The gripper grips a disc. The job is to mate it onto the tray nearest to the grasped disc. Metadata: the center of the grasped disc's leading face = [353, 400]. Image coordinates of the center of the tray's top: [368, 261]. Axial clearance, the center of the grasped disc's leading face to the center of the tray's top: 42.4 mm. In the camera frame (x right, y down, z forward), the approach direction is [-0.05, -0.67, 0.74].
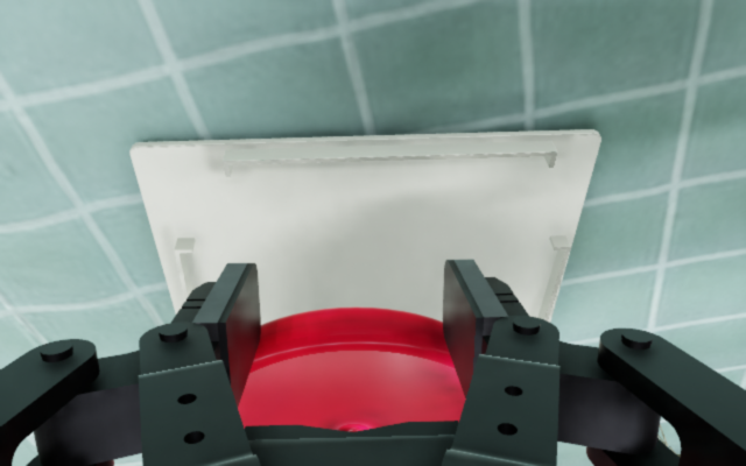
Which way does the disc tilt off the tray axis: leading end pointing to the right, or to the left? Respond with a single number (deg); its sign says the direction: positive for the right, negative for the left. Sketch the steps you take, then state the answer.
Leading end at [353, 400]
10 mm back along its center line: [353, 429]
If it were straight, that would be at [354, 429]
The difference has a component of 0.6 px to the left
At about 3.24 px/mm, that's 0.6 / 3.24 = 0.2 mm
Its tail end leans asin(0.2 / 10) = 1° that way, so its leading end points to the right
Answer: +1
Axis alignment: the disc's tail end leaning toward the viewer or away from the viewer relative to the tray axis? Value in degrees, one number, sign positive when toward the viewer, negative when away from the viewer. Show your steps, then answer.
Leading end at [353, 400]
10 mm back along its center line: [353, 429]
If it were straight, that would be at [354, 429]
The difference has a component of 0.4 px away from the viewer
At about 1.71 px/mm, that's 0.4 / 1.71 = 0.2 mm
Its tail end leans asin(0.2 / 10) = 1° that way, so its leading end points toward the viewer
Answer: -1
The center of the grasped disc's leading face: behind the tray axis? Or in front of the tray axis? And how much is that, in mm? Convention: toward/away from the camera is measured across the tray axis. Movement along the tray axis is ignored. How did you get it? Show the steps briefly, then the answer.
Leading end at [353, 400], tray at [368, 261]
Gap along the axis ≈ 42.4 mm
Pushed straight on, it lands at [349, 301]
Its miss has a component of 39.5 px away from the viewer
Scale that way ≈ 1.91 px/mm
Offset = 39.5 / 1.91 = 20.7 mm
Answer: 20.7 mm behind
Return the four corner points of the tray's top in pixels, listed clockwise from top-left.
[117, 146], [609, 132], [545, 341], [188, 357]
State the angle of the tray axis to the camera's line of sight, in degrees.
45
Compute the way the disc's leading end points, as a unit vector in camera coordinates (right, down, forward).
[-0.03, -0.68, 0.73]
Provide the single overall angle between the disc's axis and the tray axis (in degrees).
2
